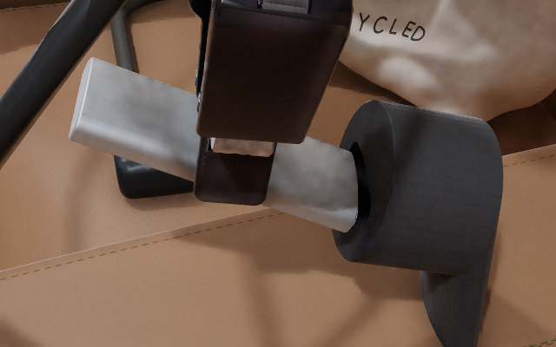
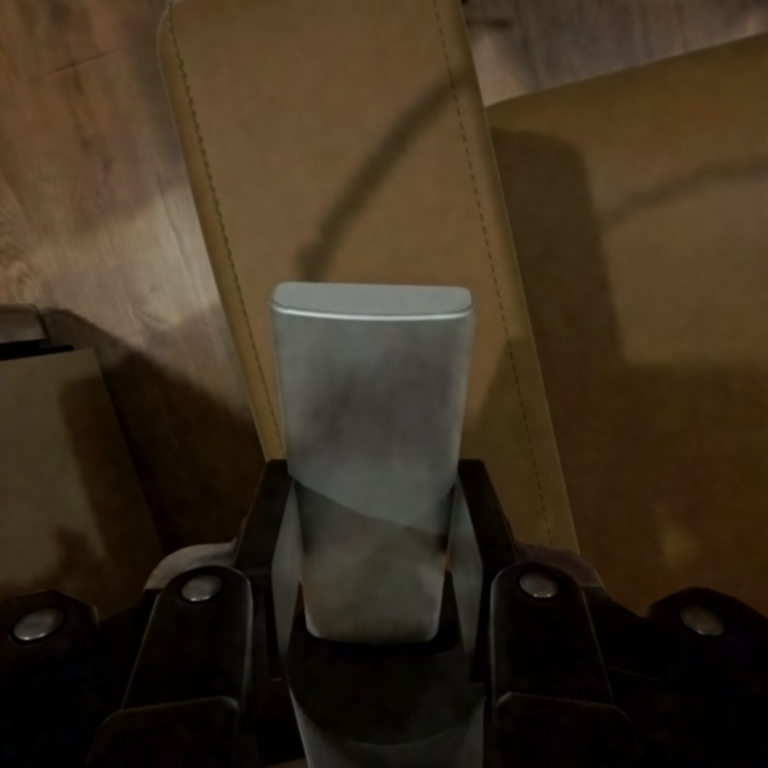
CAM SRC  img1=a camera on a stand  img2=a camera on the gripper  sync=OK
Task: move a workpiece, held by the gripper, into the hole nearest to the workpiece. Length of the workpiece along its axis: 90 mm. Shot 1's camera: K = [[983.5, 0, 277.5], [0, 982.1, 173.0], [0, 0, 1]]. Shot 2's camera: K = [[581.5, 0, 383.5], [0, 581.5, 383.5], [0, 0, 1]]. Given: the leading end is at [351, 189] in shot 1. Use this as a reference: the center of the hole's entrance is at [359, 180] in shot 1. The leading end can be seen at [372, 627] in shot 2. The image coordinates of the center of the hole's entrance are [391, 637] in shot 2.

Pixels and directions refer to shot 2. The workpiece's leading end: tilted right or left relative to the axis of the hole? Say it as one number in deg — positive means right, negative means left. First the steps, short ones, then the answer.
Leading end at [372, 627]
50 mm back along its center line: [372, 484]
If it were straight, that would be at [349, 459]
The difference has a component of 19.6 px right
At about 5.03 px/mm, that's 19.6 / 5.03 = 3.9 mm
Its rear end leans asin(3.9 / 50) = 4° that way, so its leading end points left
So: -4
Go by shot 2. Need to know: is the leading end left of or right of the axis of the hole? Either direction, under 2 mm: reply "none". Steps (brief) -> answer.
Leading end at [372, 627], hole at [391, 637]
Gap along the axis ≈ 3.7 mm
Pushed straight in, it lands at [373, 637]
Its miss has a component of 18.1 px left
Scale that way ≈ 4.05 px/mm
Offset = 18.1 / 4.05 = 4.5 mm
So: Left
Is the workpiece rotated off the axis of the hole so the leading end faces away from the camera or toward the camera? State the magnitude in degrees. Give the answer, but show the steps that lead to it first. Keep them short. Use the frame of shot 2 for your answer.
If it were straight, the workpiece would be seen about 40° from end-on
It's seen about 31° from end-on
Its rear end leans 40 - 31 = 9° toward the camera, so its leading end points away from the camera
So: Away, 9 degrees
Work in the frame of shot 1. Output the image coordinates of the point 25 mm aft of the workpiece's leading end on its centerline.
[281, 164]
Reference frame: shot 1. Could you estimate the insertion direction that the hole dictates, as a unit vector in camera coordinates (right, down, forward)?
[0.95, 0.14, 0.29]
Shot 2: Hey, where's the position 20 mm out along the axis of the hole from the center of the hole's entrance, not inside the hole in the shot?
[385, 579]
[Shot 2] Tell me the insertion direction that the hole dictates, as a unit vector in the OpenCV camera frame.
[0.08, 0.88, 0.46]
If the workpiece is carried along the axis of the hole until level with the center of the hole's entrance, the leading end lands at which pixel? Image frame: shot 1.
[361, 190]
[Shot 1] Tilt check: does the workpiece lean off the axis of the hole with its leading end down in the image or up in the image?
Down
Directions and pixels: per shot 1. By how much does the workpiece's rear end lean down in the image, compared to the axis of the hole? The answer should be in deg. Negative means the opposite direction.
-10
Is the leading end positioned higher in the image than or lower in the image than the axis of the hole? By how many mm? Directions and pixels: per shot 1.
Lower, 3.3 mm
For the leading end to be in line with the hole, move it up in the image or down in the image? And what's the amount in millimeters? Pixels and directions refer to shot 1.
Up, 3.3 mm
